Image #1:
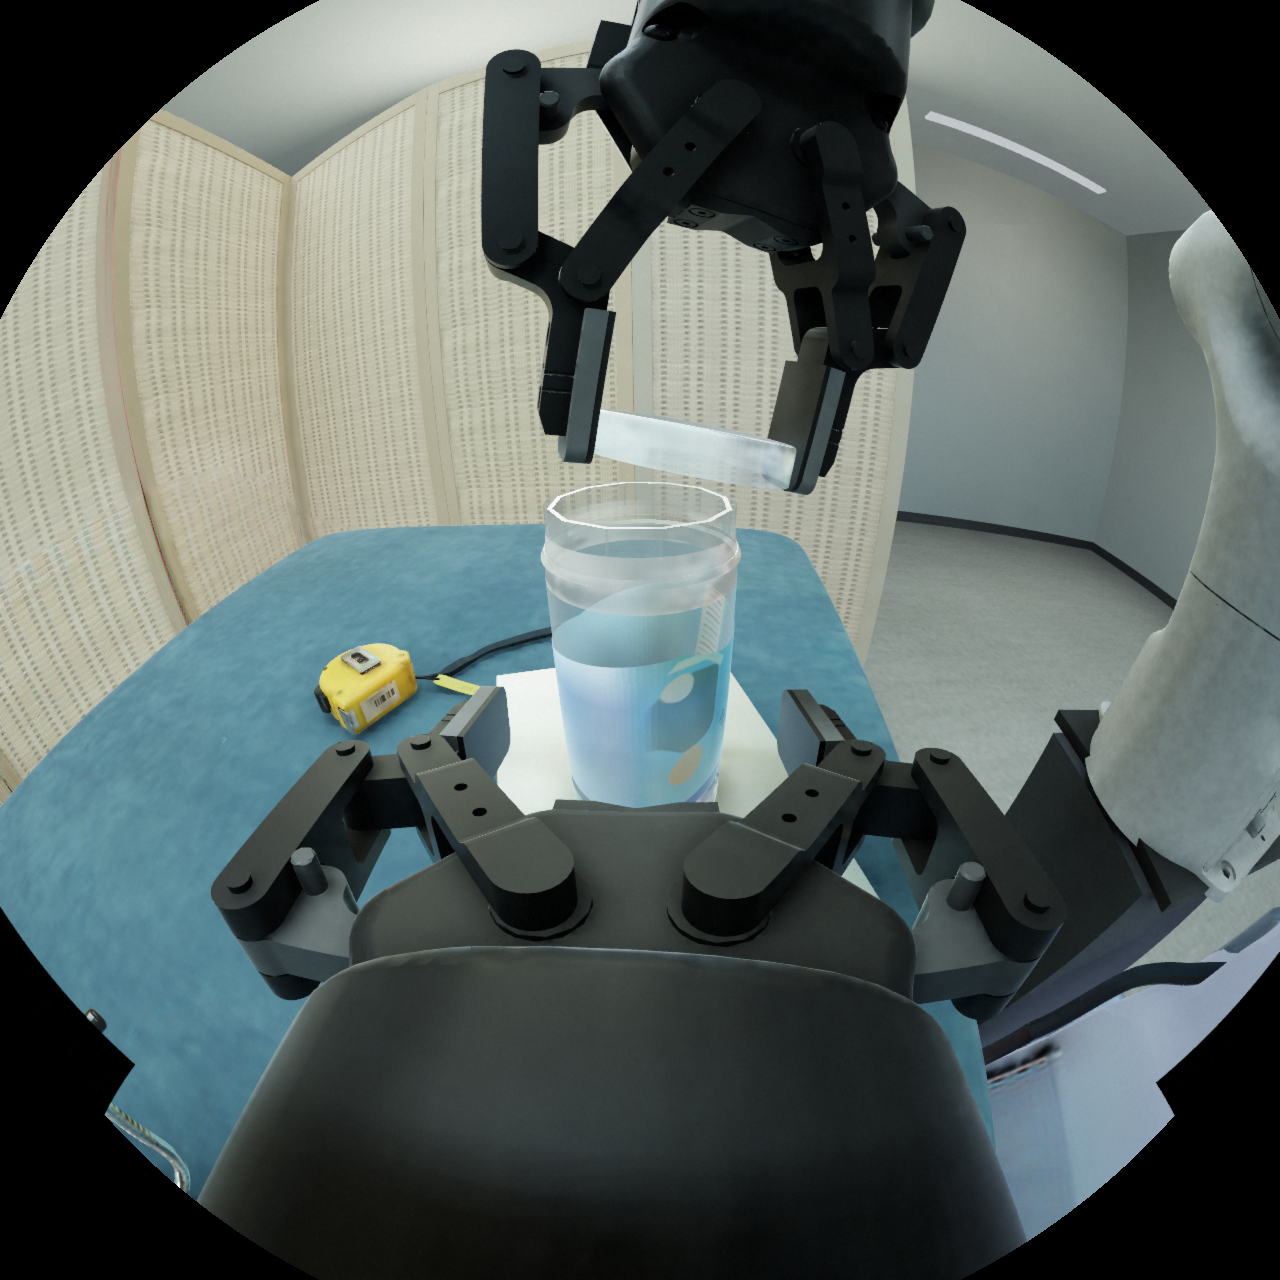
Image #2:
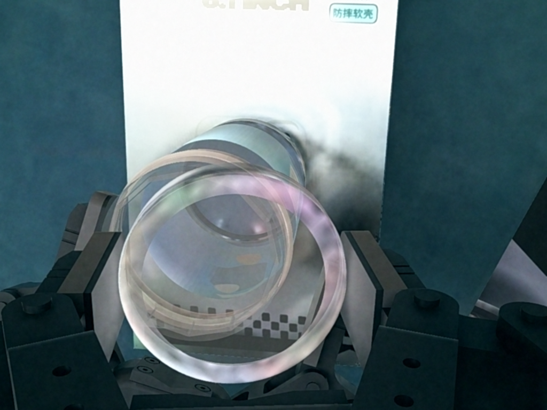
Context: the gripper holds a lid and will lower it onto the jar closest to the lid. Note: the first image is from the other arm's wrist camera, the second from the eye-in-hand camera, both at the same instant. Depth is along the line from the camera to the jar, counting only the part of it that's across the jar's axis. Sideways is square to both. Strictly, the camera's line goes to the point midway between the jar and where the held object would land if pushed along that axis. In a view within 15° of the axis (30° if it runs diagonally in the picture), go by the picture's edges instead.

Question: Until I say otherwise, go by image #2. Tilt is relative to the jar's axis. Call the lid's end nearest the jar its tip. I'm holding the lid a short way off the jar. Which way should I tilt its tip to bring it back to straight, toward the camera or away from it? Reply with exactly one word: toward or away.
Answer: toward
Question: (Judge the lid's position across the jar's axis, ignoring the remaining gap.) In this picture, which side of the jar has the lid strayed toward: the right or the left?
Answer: It has strayed toward the right.
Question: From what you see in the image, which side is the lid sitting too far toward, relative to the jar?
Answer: The right
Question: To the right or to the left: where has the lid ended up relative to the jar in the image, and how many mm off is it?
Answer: To the right, 12.0 mm
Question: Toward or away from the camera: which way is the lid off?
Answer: Toward the camera
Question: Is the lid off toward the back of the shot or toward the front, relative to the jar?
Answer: Toward the front
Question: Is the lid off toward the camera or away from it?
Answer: toward
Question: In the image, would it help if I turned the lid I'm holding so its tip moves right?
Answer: Yes
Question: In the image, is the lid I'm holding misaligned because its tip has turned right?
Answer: No
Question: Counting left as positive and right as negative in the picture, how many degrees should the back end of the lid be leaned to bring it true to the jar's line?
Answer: 9°
